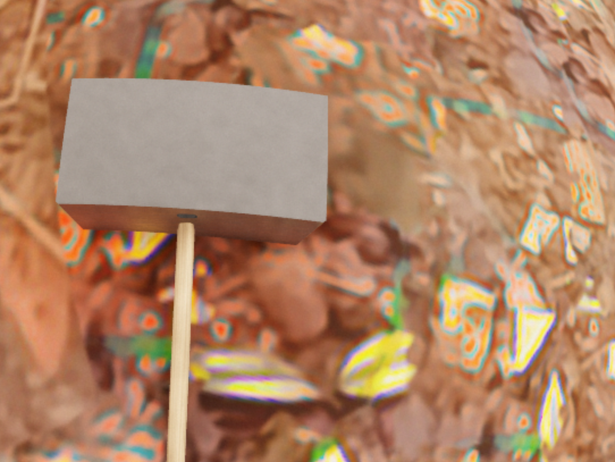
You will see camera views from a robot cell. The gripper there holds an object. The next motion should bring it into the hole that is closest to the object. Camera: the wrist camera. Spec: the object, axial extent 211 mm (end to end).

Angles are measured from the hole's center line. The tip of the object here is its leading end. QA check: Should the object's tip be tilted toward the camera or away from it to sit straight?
The tip should be tilted 5° toward the camera.

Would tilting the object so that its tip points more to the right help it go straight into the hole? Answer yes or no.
yes

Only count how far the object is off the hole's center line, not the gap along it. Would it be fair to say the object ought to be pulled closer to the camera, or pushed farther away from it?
pulled

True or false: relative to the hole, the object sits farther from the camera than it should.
True
